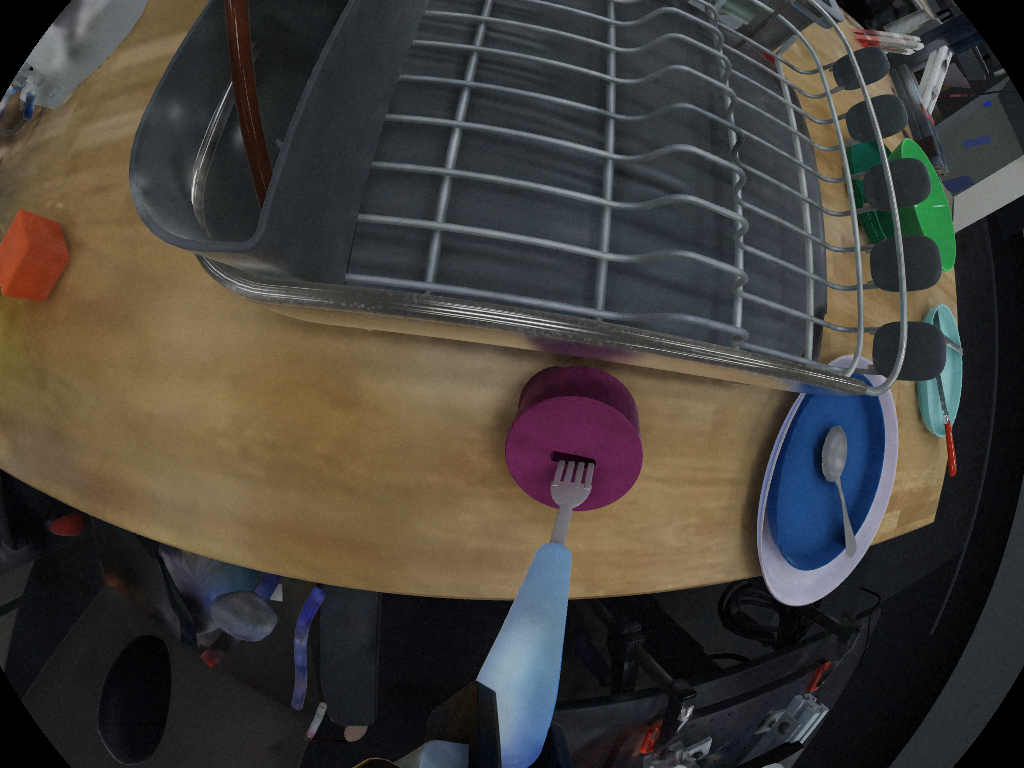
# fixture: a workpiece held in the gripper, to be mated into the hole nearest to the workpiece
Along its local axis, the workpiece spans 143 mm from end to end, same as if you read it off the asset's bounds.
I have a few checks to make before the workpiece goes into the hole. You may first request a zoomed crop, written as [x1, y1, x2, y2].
[480, 430, 650, 600]
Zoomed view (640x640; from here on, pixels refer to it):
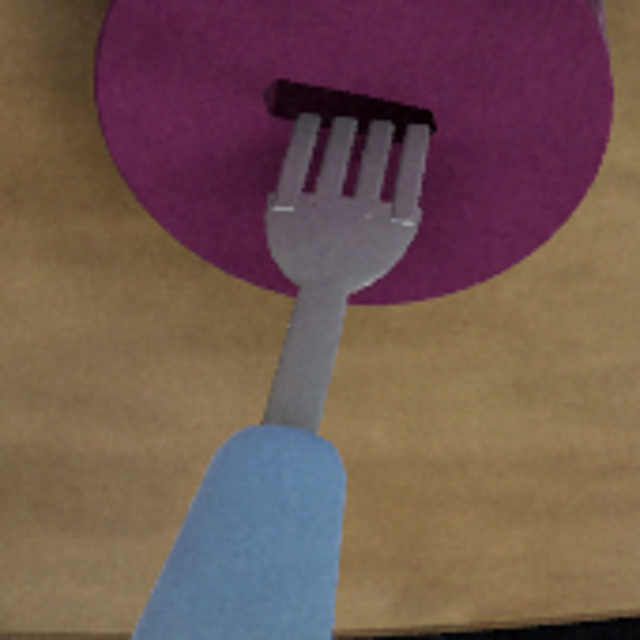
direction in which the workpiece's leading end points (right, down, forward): [0.26, -0.44, 0.86]
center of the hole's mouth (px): [349, 112]
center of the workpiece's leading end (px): [364, 121]
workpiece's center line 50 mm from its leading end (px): [299, 405]
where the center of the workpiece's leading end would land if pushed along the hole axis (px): [364, 117]
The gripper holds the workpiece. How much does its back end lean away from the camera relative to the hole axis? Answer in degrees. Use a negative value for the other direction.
3
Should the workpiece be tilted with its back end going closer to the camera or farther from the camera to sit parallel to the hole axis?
closer
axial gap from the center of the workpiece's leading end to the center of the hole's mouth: 1 mm
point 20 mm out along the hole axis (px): [334, 206]
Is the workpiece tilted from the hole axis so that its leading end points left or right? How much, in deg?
right, 2°
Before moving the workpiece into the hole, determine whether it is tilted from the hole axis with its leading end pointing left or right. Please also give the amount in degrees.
right, 2°
